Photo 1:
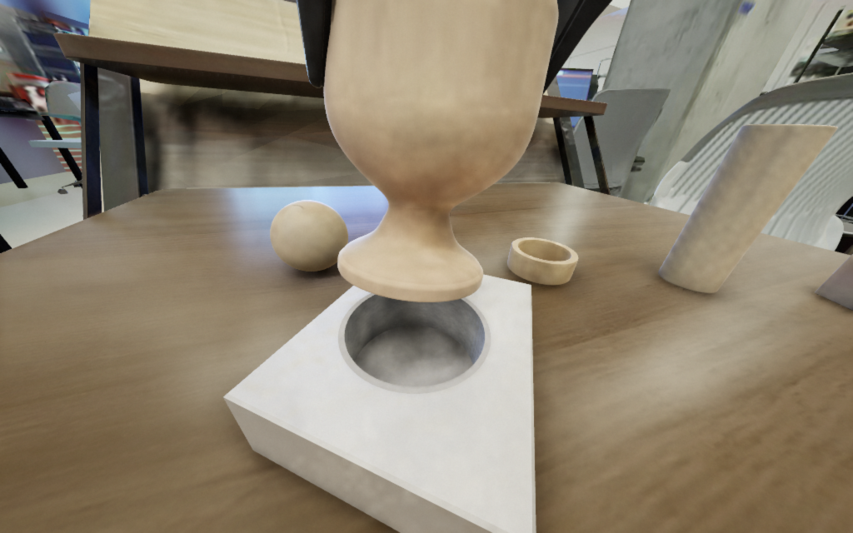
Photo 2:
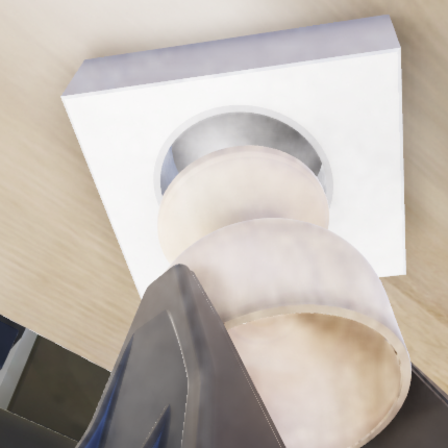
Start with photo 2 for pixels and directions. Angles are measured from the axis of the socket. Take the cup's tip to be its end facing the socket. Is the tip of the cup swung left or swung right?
It's swung left.
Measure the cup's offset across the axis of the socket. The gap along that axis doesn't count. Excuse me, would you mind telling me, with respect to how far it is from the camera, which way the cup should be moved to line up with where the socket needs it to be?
Farther from the camera
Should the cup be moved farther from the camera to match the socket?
Yes
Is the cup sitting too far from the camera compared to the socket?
No
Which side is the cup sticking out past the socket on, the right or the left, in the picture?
right
